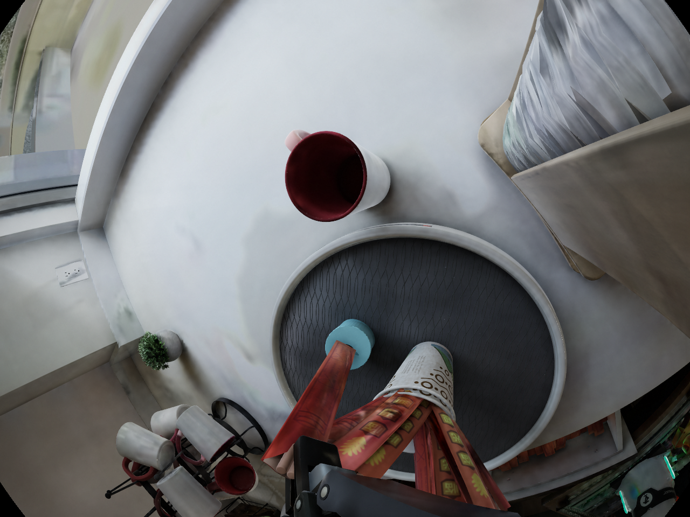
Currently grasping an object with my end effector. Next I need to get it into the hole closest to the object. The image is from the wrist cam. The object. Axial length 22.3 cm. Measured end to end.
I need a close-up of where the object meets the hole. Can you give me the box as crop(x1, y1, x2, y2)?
crop(300, 300, 400, 400)
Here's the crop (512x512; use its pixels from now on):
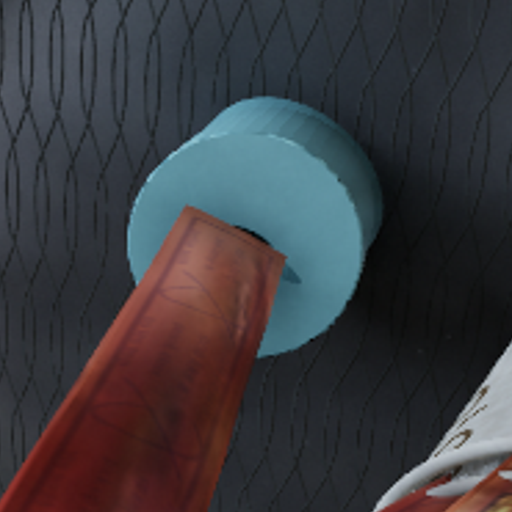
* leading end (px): x=237, y=229
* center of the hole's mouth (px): x=244, y=247
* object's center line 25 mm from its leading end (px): x=223, y=261
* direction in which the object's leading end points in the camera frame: [0.12, 0.03, 0.99]
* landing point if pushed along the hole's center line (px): x=238, y=228
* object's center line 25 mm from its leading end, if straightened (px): x=220, y=252
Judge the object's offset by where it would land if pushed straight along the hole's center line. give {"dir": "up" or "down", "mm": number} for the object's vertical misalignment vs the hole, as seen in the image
{"dir": "up", "mm": 4.5}
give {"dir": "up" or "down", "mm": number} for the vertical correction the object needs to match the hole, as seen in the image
{"dir": "down", "mm": 4.5}
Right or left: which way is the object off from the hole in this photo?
It's off to the left.
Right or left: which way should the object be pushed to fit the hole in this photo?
It should be pushed to the right.
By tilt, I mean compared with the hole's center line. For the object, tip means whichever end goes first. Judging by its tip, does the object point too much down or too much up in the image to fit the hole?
up
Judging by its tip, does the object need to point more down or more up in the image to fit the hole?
down
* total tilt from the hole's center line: 5 deg
